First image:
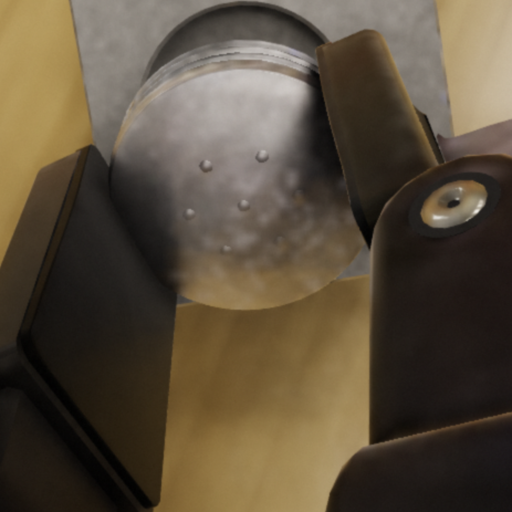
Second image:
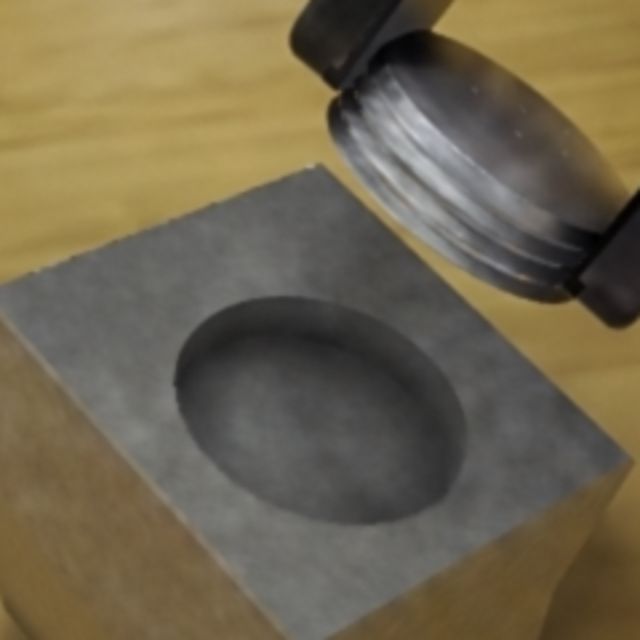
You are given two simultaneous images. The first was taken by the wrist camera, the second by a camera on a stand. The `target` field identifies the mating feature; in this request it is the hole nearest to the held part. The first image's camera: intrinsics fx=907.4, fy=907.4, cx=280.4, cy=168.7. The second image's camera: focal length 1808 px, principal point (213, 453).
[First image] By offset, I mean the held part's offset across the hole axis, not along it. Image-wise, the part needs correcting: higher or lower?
Higher
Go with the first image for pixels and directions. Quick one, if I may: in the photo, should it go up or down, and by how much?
Up, 5.6 mm
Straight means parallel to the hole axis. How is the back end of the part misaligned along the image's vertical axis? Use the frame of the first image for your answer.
Tilted down
